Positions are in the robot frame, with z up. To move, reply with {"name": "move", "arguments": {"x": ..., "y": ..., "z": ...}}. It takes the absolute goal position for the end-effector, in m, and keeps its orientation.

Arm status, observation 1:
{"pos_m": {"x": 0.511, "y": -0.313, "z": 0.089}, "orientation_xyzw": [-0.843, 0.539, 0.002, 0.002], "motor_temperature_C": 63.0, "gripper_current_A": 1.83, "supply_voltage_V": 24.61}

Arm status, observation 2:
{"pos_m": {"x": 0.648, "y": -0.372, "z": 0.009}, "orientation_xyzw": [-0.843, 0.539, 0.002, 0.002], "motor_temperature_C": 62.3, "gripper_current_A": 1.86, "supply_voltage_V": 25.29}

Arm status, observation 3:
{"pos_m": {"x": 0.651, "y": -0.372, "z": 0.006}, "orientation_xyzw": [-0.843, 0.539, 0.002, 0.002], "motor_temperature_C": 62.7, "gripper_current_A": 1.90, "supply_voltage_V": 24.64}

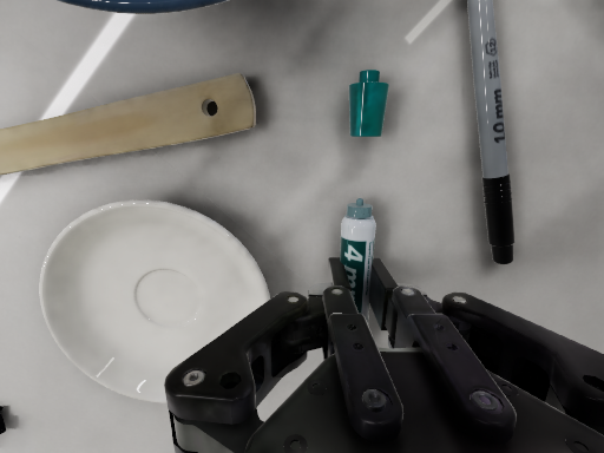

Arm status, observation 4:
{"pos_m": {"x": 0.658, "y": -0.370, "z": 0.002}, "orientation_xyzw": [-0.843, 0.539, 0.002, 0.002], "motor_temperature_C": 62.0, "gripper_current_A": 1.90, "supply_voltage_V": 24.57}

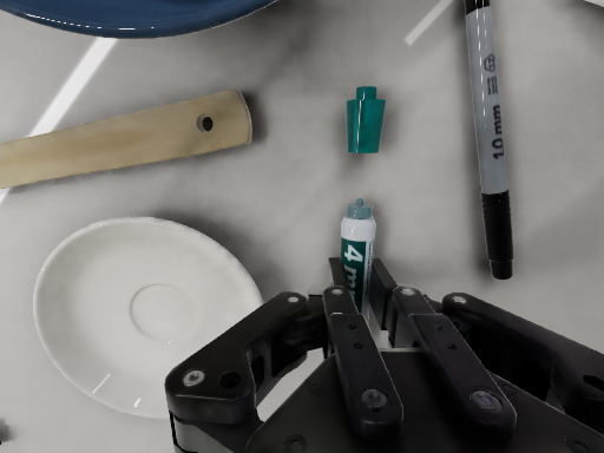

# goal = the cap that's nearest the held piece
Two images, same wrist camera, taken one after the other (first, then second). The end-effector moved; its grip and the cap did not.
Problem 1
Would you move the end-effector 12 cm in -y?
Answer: {"name": "move", "arguments": {"x": 0.658, "y": -0.490, "z": 0.002}}
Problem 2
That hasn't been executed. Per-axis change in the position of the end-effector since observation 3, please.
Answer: {"x": 0.007, "y": 0.002, "z": -0.004}
